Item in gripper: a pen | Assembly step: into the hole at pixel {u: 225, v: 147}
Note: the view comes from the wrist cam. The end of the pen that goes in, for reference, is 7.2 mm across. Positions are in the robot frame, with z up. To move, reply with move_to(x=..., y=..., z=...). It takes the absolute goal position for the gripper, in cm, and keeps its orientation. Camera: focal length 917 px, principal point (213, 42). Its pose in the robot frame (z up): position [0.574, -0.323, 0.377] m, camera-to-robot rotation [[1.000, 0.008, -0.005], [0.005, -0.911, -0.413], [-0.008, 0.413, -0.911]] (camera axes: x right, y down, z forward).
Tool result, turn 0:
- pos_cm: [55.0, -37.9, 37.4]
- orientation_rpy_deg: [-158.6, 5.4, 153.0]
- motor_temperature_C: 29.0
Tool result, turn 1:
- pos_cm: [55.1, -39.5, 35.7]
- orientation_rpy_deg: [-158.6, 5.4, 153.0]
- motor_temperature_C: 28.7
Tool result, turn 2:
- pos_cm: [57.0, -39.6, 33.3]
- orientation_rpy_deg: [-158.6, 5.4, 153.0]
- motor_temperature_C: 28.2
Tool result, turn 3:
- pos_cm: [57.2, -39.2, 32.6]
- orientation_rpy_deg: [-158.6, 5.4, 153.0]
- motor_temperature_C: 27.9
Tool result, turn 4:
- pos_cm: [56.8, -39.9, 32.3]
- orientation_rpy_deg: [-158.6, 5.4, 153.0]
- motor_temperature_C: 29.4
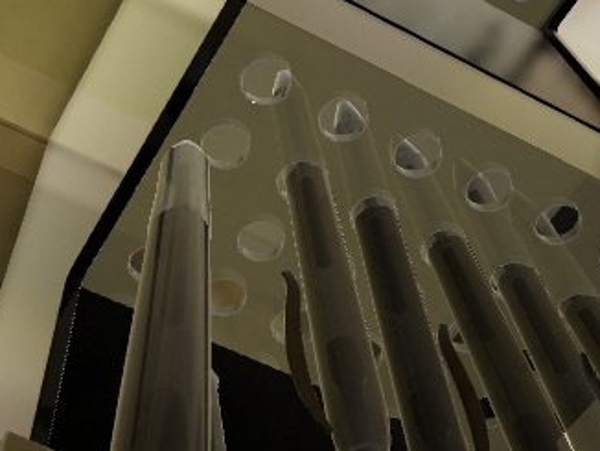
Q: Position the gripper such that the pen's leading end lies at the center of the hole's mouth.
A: move_to(x=57.7, y=-40.1, z=31.9)
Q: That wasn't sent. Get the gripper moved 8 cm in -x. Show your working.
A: Now at [56.8, -39.9, 32.3]
Move by [-8.0, 0.0, 0.0]
x: 56.8 - 8.0 = 48.8
y: -39.9 + 0.0 = -39.9
z: 32.3 + 0.0 = 32.3
=> move_to(x=48.8, y=-39.9, z=32.3)
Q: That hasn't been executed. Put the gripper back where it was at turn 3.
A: move_to(x=57.2, y=-39.2, z=32.6)
